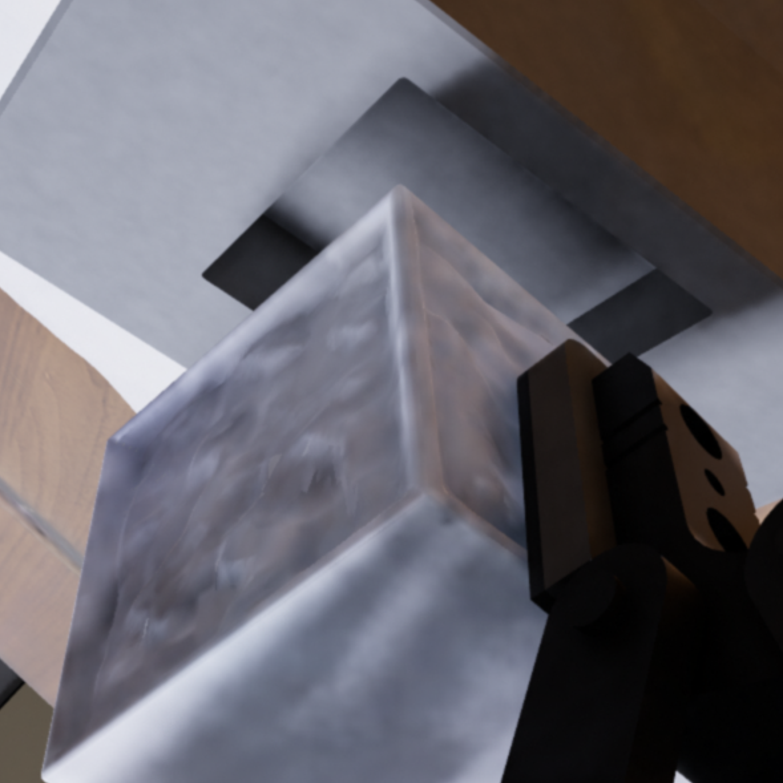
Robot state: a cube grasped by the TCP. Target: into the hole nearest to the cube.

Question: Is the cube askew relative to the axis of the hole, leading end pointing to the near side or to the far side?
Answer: far side

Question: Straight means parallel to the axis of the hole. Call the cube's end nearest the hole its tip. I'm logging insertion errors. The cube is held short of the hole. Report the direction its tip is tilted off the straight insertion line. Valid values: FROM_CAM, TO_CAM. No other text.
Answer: FROM_CAM

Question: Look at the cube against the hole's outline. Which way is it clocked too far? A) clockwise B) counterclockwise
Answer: A

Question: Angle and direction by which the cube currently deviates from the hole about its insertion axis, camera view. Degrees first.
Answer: 9° clockwise

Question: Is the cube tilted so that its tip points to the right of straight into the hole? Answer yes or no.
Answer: no

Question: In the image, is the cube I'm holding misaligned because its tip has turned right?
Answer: No

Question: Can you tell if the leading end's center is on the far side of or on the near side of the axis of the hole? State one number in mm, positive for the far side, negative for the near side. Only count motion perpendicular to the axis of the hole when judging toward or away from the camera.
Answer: -0.3

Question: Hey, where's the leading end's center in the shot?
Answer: (390, 426)

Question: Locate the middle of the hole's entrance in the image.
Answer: (440, 293)

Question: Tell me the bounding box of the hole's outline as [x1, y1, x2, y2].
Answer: [199, 75, 715, 452]

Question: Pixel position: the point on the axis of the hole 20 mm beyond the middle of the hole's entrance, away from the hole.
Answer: (403, 401)

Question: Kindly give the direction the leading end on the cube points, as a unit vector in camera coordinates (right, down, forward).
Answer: [-0.05, -0.61, 0.79]

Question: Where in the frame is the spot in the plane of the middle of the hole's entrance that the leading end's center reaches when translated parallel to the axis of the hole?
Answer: (437, 290)

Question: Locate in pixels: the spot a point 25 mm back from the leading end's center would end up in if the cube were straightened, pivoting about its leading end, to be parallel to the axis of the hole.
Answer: (333, 591)
